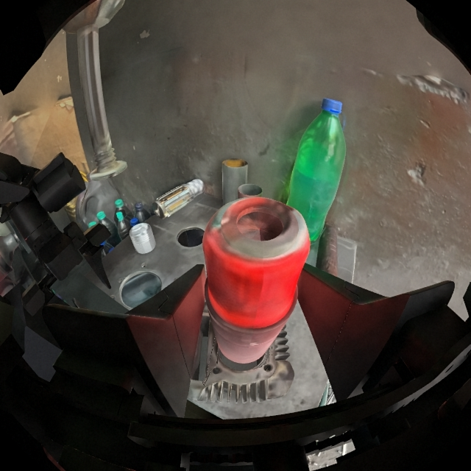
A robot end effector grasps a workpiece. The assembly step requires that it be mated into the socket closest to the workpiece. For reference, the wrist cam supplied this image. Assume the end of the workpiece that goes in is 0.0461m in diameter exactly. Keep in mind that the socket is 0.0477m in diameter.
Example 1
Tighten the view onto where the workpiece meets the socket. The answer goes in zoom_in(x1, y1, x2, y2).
zoom_in(110, 160, 360, 410)
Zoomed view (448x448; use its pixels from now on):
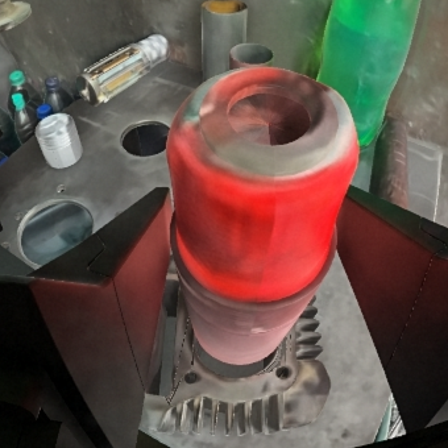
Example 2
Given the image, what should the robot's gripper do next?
Swing the workpiece's top 4° to the far side, pivoting on its leading end. Then guide it straight in.
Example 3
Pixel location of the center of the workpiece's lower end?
(239,320)
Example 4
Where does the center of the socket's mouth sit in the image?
(236,338)
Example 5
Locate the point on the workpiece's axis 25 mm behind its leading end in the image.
(242,305)
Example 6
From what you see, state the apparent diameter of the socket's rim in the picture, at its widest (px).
83
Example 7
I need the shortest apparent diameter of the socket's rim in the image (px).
76
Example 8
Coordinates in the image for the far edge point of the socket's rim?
(242,301)
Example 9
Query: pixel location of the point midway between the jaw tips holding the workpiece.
(244,201)
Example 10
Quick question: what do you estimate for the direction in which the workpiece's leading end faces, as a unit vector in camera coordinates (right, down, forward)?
[-0.01, 0.69, 0.72]
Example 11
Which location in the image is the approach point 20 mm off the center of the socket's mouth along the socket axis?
(238,328)
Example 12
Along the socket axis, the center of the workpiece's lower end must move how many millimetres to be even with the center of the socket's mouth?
Hard to tell at this size: about 23 to 46 mm. A closer look would help.
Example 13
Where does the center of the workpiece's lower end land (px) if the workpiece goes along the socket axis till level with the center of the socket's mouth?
(236,338)
